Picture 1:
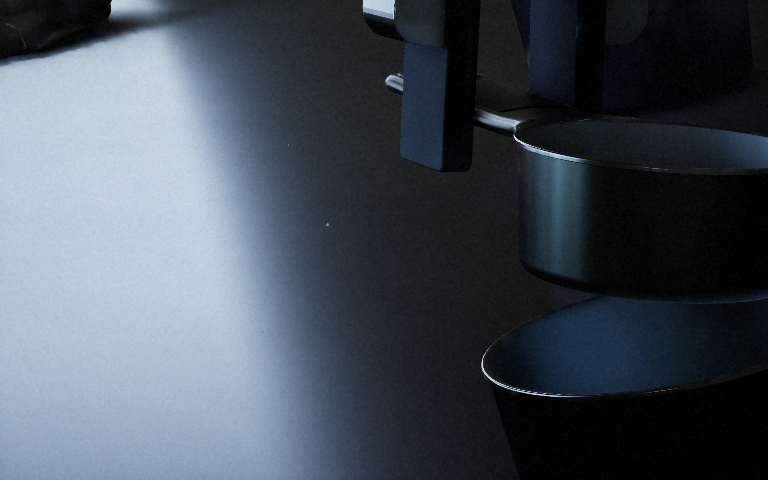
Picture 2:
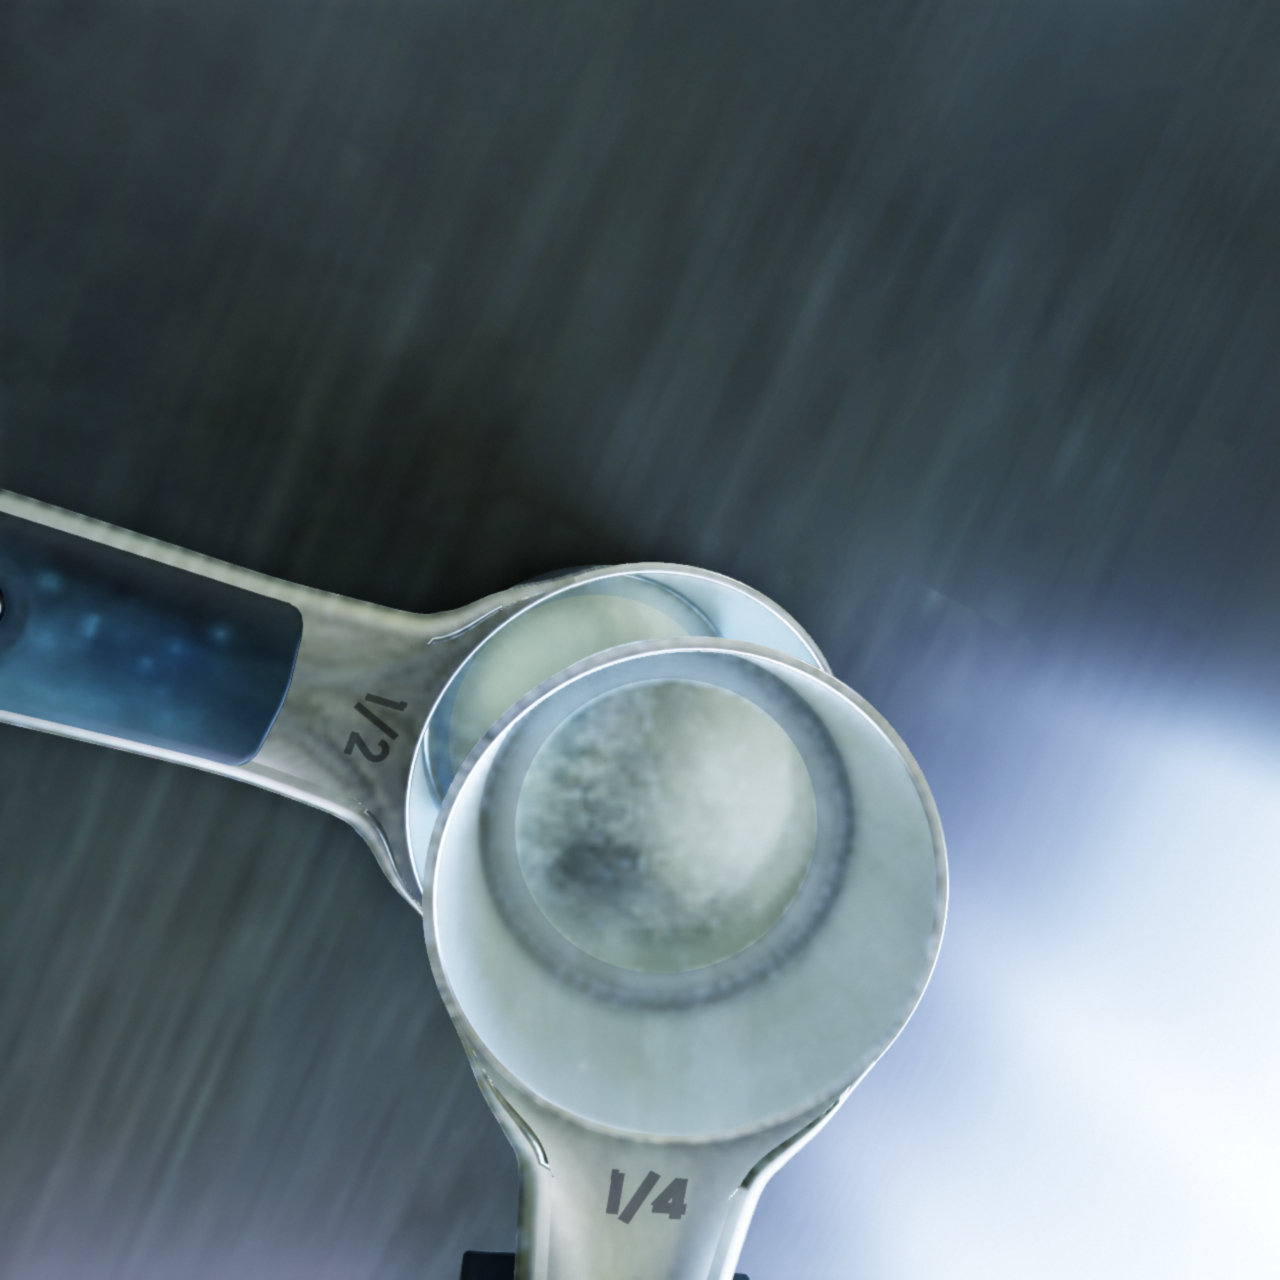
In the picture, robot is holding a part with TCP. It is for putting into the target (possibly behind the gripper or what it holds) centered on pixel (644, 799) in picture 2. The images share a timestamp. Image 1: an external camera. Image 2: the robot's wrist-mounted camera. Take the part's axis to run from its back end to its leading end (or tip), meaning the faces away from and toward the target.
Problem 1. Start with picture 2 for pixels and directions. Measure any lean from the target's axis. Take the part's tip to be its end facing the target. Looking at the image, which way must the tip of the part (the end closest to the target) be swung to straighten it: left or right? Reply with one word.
left
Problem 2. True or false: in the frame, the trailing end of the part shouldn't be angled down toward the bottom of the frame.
False
